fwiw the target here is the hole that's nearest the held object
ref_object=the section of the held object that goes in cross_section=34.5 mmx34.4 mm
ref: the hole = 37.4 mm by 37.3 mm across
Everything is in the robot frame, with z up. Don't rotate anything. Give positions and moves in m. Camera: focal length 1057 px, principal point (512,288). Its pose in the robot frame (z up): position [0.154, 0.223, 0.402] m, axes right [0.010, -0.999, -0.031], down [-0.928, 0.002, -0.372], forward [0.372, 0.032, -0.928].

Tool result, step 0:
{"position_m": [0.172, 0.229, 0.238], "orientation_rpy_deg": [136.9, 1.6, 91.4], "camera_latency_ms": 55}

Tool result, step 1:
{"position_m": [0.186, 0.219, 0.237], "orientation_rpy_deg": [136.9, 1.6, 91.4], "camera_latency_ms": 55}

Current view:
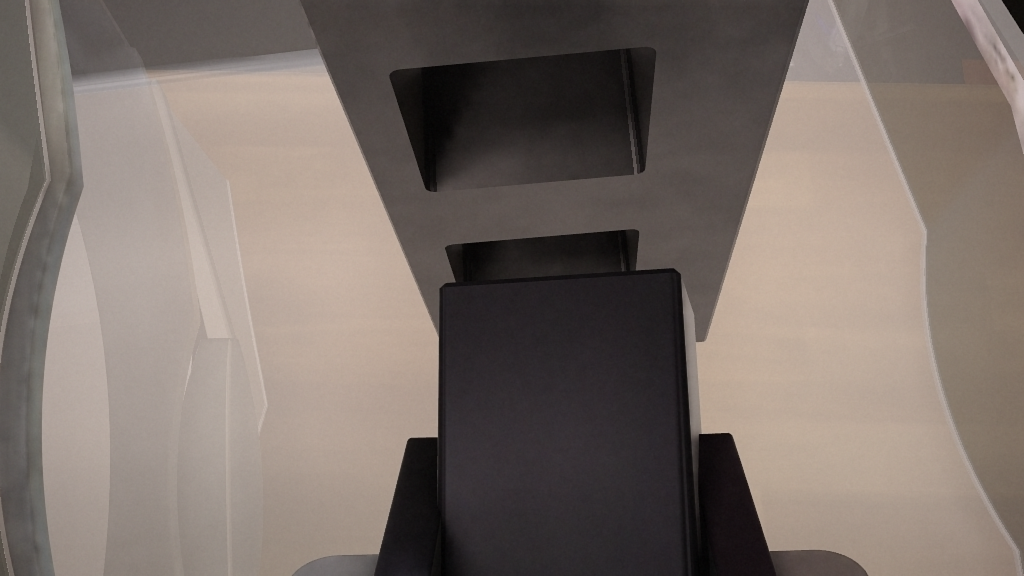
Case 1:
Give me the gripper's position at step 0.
[0.172, 0.229, 0.238]

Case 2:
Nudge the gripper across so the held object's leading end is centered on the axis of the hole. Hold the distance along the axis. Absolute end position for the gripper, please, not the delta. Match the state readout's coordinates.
[0.186, 0.224, 0.245]

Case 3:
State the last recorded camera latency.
55 ms
